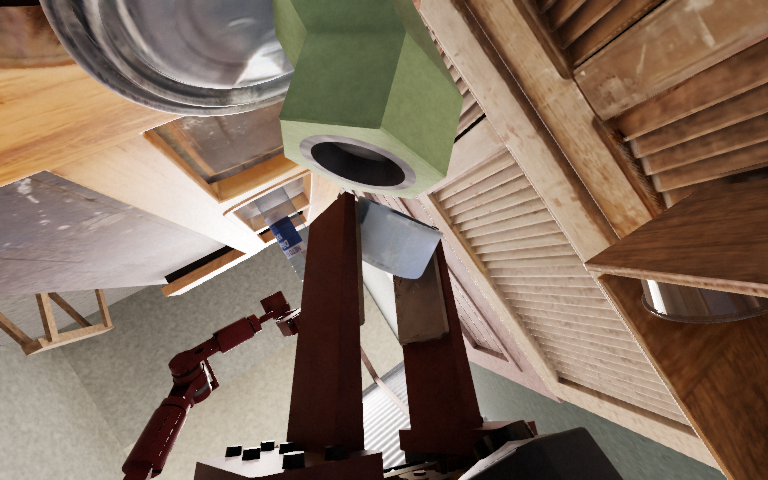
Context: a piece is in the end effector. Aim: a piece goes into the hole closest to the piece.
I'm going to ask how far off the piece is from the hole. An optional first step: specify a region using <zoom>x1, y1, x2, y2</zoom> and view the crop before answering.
<zoom>210, 0, 580, 370</zoom>
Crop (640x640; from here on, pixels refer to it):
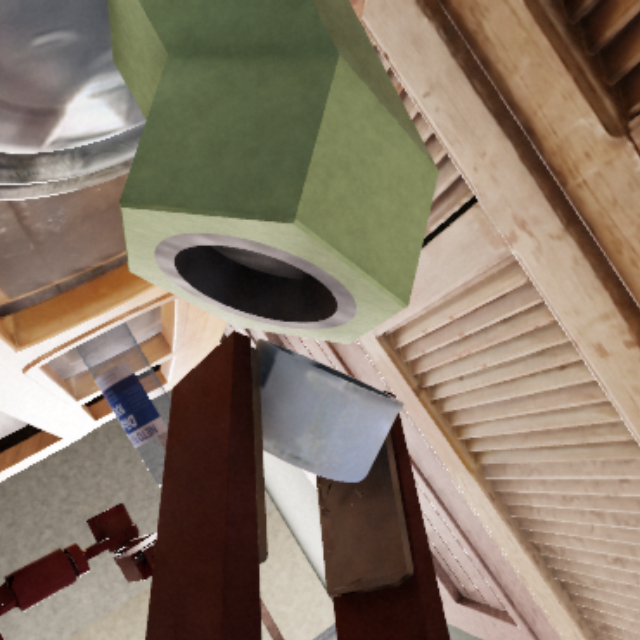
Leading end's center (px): (331, 370)
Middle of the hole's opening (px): (256, 288)
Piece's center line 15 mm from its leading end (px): (300, 439)
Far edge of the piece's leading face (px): (329, 366)
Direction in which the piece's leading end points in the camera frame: [0.40, -0.90, -0.14]
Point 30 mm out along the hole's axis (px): (215, 436)
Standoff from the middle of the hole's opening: 12 mm
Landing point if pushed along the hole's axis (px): (345, 314)
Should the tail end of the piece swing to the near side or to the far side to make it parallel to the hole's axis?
Near side
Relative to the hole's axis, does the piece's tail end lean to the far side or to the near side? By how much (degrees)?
Far side, 17.7°
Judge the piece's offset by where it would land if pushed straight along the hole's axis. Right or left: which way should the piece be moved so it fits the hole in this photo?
left
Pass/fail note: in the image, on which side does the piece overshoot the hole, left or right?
Right
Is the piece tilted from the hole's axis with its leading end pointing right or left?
Right
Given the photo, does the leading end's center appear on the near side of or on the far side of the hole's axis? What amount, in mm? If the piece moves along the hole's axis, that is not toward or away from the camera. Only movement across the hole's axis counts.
Far side, 1 mm
